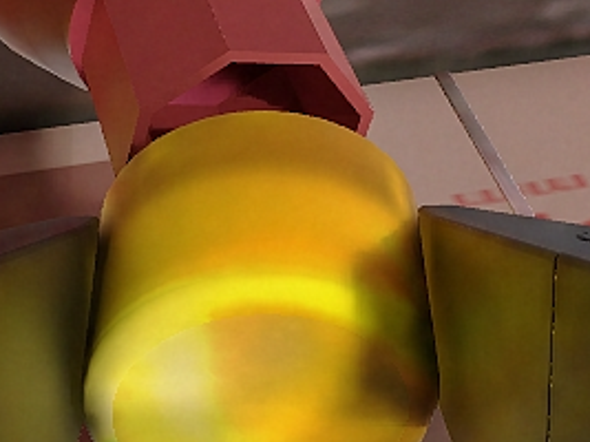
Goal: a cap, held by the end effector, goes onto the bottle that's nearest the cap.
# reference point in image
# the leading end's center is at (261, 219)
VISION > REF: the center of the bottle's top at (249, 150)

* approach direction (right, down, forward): [-0.34, -0.57, 0.75]
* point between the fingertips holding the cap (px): (275, 244)

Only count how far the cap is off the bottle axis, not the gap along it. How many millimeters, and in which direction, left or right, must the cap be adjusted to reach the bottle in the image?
1.6 mm, right

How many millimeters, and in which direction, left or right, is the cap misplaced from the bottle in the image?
1.6 mm, left
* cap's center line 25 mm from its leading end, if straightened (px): (330, 396)
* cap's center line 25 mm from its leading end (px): (262, 404)

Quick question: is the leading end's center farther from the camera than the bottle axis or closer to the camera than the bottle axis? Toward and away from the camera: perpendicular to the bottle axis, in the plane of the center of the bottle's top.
farther

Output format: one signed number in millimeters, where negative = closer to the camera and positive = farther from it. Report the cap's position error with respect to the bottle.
5.2
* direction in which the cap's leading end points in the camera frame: [-0.08, -0.58, 0.81]
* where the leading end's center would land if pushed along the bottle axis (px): (248, 187)

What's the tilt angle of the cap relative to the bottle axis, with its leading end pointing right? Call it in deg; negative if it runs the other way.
14.4
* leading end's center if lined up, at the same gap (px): (262, 182)

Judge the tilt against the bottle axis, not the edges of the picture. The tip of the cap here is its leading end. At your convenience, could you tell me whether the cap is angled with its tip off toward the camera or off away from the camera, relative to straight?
Away

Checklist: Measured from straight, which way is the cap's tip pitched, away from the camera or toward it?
The tip is pitched 4.7° away from the camera.
